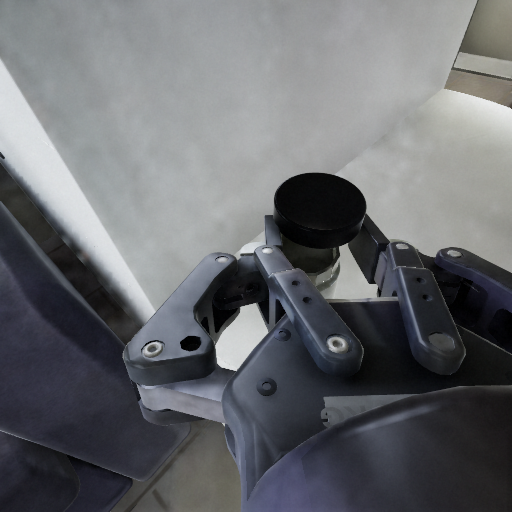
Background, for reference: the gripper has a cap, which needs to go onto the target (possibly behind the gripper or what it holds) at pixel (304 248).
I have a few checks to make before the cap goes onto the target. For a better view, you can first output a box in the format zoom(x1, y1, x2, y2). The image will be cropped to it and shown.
zoom(210, 140, 380, 310)
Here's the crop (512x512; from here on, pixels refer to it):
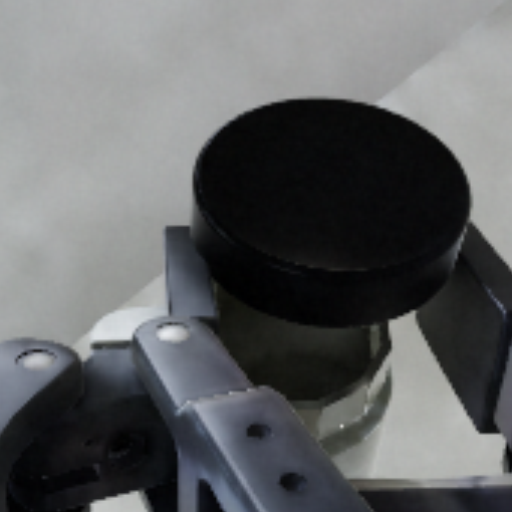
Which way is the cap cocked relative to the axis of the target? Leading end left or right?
left
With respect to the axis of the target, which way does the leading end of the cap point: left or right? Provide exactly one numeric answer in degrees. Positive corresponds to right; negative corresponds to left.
-3
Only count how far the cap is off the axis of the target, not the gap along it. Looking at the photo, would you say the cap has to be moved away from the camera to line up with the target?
No
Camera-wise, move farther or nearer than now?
Nearer
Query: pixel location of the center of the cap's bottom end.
(321,231)
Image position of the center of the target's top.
(285,328)
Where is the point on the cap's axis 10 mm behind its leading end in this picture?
(329,186)
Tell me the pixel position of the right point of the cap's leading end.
(456,246)
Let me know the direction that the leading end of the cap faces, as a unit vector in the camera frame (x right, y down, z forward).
[0.02, 0.64, 0.77]
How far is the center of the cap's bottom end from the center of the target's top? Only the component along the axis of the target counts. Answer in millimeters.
21 mm
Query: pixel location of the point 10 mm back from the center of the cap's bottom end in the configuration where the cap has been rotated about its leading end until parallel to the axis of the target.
(326,185)
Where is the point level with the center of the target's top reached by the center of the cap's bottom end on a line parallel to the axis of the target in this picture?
(312,314)
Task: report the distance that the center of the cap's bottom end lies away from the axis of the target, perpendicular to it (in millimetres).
6 mm
